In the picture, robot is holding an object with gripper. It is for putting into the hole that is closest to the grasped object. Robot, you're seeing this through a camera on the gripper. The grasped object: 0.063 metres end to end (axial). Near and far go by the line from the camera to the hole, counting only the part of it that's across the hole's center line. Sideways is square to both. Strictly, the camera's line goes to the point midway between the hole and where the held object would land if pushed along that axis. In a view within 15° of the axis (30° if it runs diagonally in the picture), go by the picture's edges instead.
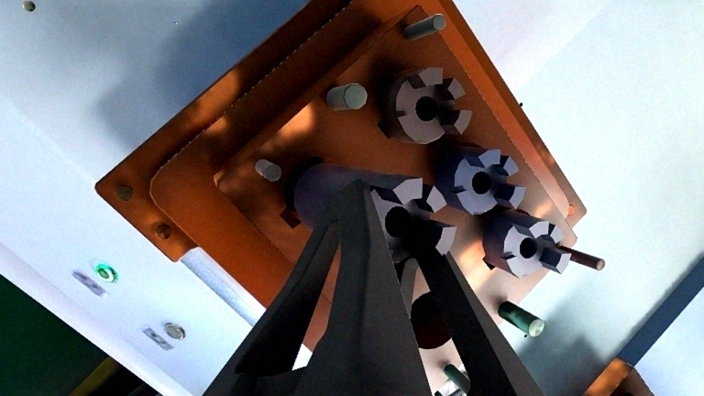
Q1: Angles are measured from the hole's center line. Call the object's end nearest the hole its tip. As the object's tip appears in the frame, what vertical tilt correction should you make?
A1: Tip tilted up
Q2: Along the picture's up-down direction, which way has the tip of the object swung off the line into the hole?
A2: Downward
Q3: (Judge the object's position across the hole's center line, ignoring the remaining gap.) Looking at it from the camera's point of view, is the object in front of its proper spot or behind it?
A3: behind
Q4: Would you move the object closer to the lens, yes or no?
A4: Yes
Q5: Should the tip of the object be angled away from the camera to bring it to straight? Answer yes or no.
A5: yes
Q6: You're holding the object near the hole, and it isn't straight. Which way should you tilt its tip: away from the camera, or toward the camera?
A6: away
